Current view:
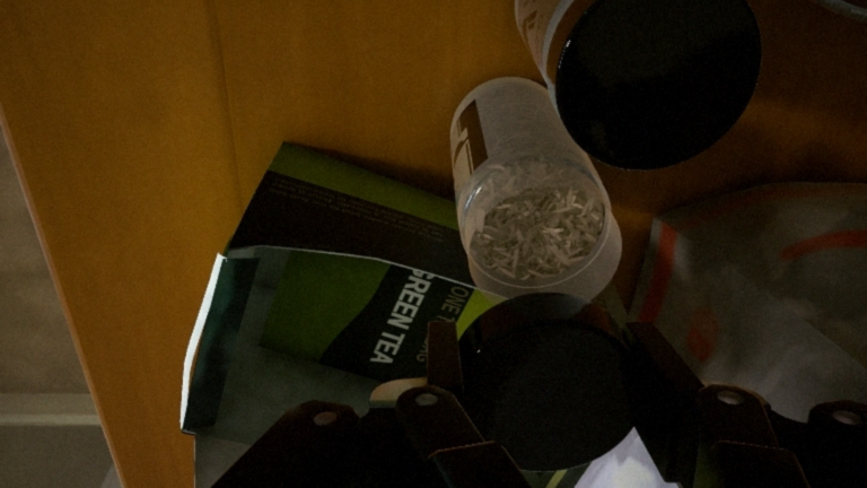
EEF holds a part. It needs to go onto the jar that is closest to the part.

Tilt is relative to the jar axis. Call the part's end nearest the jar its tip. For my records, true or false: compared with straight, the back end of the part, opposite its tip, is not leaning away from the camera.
True
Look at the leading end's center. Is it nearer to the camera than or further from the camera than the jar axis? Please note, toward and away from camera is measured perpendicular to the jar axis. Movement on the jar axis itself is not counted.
Further
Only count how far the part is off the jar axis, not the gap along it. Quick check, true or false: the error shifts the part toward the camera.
False
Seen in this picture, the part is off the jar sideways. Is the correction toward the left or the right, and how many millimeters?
Toward the right, 8.2 mm
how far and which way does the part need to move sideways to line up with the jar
8.2 mm right
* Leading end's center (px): (541, 369)
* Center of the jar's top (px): (536, 227)
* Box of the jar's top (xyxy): [461, 158, 612, 288]
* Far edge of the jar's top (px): (551, 287)
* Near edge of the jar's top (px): (519, 160)
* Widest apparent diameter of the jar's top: 153 px
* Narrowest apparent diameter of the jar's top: 129 px
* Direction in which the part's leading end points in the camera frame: [0.01, -0.45, 0.89]
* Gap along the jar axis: 32.7 mm
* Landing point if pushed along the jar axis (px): (523, 293)
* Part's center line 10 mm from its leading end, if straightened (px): (547, 397)
